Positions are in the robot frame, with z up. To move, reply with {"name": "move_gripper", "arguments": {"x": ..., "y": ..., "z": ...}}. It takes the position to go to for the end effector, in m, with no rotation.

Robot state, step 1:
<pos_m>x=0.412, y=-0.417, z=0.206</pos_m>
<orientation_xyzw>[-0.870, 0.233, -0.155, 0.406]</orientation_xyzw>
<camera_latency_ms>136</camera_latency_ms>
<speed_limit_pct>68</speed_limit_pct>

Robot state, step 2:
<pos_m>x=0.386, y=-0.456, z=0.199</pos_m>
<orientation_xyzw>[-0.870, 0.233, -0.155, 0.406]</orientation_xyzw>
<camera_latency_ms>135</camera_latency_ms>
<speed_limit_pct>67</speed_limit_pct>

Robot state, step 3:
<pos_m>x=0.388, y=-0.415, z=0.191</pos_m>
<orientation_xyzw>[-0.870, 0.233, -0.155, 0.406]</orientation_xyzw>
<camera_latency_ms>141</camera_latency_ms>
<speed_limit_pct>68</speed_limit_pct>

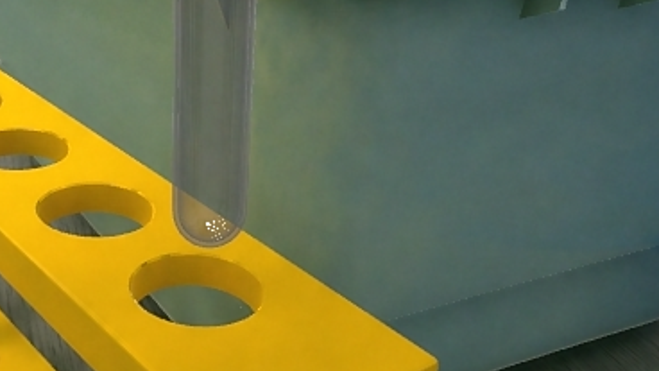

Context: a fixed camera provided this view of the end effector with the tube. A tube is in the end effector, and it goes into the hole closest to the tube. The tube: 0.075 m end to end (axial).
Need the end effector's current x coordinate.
0.388 m

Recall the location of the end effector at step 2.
x=0.386, y=-0.456, z=0.199

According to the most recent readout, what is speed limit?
68%

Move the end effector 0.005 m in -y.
{"name": "move_gripper", "arguments": {"x": 0.388, "y": -0.420, "z": 0.191}}
